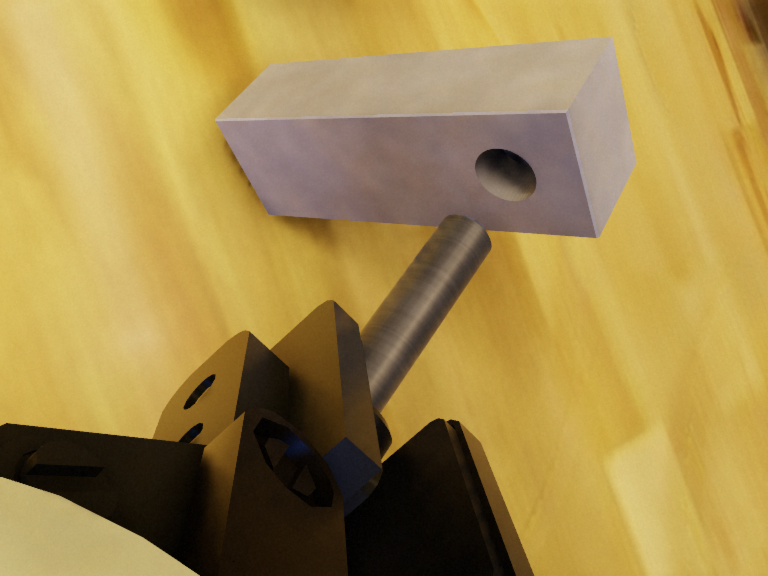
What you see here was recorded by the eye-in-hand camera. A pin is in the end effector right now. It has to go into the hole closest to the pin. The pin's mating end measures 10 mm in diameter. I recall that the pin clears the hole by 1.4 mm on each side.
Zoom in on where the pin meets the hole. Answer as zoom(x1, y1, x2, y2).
zoom(310, 0, 680, 370)
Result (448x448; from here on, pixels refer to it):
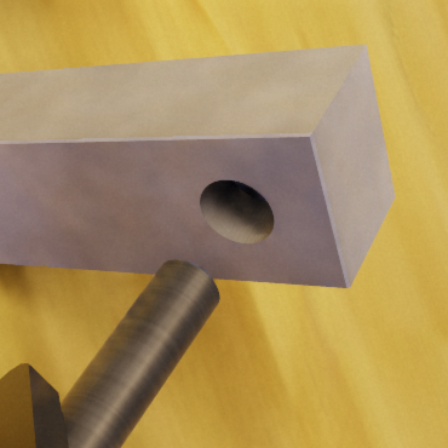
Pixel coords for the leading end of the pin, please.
[194, 278]
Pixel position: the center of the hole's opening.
[236, 212]
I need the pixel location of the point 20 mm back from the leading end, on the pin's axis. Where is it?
[123, 377]
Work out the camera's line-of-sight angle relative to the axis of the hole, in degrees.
46
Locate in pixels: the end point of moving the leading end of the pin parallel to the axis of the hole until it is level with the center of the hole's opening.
[244, 198]
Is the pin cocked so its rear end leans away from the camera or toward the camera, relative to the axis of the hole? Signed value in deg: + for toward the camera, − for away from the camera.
-5
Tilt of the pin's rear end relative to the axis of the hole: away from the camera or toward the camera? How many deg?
5° away
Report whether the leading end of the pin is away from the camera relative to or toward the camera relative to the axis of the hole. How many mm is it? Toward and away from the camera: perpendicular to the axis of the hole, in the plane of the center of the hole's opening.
3.6 mm toward
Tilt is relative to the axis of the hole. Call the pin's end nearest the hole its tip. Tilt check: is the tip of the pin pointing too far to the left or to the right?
right
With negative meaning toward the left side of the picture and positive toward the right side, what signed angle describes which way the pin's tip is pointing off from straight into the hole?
+2°
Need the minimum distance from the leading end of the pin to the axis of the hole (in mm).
3.6
